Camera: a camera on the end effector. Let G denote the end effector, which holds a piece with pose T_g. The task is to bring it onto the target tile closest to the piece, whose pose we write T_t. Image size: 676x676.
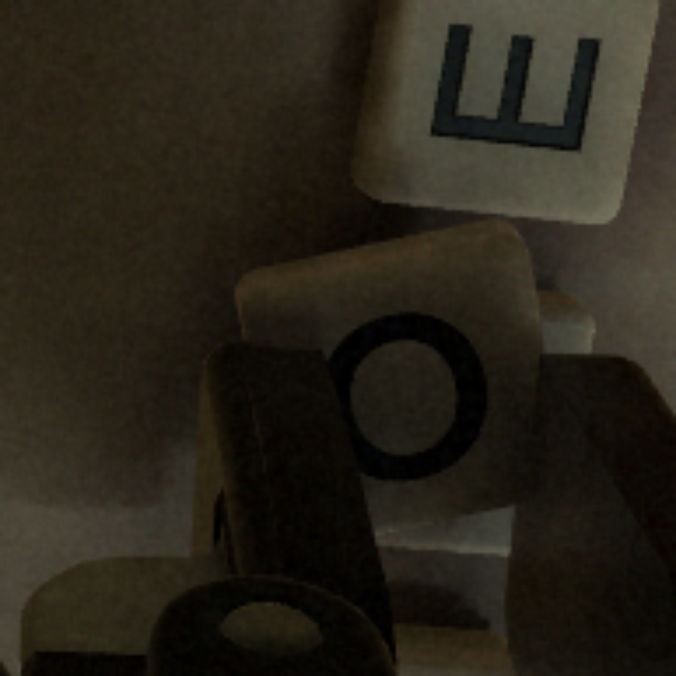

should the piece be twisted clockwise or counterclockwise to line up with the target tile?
clockwise

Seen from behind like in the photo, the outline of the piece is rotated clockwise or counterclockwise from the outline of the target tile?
counterclockwise

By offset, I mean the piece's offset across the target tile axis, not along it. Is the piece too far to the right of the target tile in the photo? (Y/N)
N

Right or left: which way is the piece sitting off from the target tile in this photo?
left

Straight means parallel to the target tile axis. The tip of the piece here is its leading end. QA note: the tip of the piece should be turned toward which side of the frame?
Left

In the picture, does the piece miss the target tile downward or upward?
It misses upward in the picture.

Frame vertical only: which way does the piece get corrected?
Toward the bottom

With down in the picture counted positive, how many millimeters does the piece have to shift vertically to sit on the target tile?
7 mm

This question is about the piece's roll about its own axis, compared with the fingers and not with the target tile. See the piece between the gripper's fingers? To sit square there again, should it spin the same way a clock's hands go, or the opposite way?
It should spin the same way as a clock's hands, by 14.4°.

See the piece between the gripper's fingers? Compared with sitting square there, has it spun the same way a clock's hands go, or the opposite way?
It has spun the opposite way to a clock's hands, by 14.4°.

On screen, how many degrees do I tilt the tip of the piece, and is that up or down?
3.8°, down

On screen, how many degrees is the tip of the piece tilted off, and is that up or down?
3.8°, up
